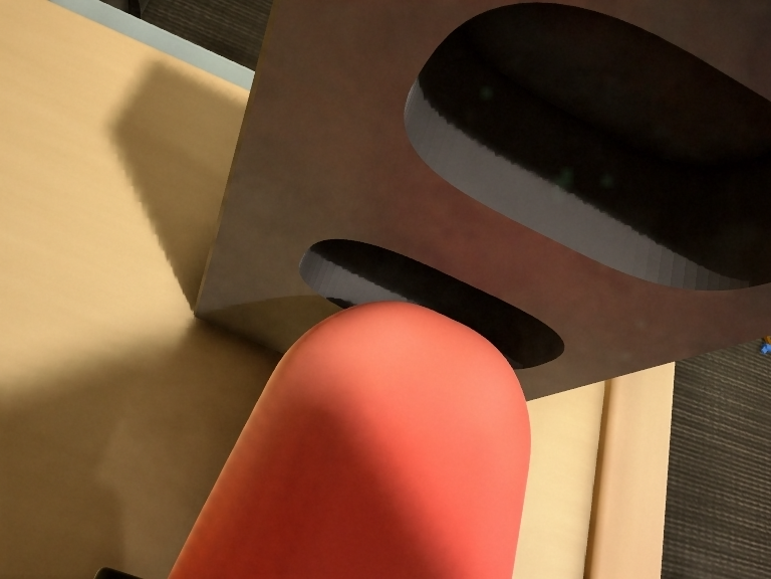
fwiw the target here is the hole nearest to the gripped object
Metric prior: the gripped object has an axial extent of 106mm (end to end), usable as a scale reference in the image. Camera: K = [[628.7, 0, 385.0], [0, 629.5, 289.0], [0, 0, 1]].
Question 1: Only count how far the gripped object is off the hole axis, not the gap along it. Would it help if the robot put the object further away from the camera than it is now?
Yes

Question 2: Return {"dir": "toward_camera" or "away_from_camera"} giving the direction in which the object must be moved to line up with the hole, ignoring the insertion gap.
{"dir": "away_from_camera"}

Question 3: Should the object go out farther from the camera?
Yes

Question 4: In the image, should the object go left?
Yes
